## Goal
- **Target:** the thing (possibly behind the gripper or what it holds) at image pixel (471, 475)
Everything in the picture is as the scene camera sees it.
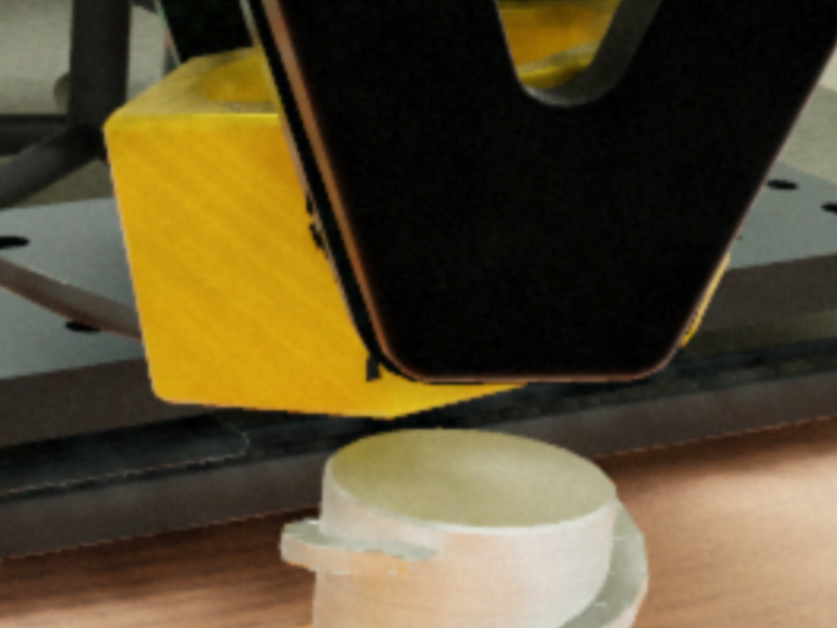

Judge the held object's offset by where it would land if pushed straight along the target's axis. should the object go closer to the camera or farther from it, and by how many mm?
closer to the camera, 6.5 mm

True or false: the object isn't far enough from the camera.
False

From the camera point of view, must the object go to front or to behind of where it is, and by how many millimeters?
To front, 6.5 mm

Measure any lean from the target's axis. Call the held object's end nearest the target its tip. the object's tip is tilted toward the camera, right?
yes

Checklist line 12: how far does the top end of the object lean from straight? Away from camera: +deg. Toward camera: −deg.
4°

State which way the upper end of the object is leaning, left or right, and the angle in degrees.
Left, 14 degrees

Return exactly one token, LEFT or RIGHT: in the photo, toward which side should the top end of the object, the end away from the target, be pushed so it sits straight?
RIGHT

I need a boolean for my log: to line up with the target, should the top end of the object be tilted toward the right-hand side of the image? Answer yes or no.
yes

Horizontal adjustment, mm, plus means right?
1.8 mm

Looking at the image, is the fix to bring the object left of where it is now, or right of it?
The fix is to bring it right.
